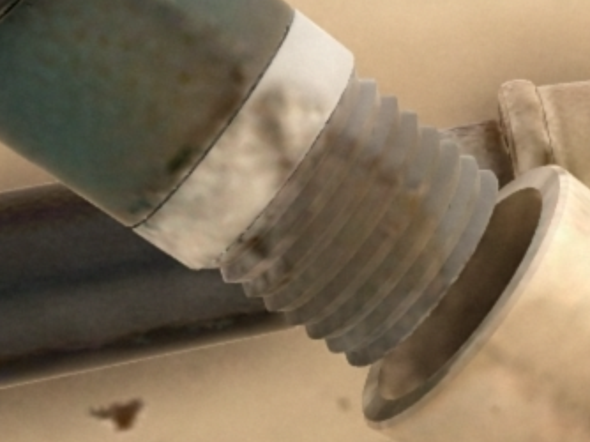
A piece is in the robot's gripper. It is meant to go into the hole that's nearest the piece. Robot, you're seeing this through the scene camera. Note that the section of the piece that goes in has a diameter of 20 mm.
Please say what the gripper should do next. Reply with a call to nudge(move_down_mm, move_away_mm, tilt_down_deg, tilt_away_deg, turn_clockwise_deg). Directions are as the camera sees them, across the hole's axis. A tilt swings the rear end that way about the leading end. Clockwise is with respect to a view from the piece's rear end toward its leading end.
nudge(-0.2, 0.0, 0, 1, 0)
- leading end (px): (423, 269)
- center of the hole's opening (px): (458, 291)
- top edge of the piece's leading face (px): (494, 173)
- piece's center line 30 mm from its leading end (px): (89, 29)
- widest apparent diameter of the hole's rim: 249 px
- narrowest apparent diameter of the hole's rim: 67 px
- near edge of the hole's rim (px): (487, 312)
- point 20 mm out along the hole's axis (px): (251, 140)
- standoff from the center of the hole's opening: 3.4 mm
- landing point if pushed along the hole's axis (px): (457, 293)
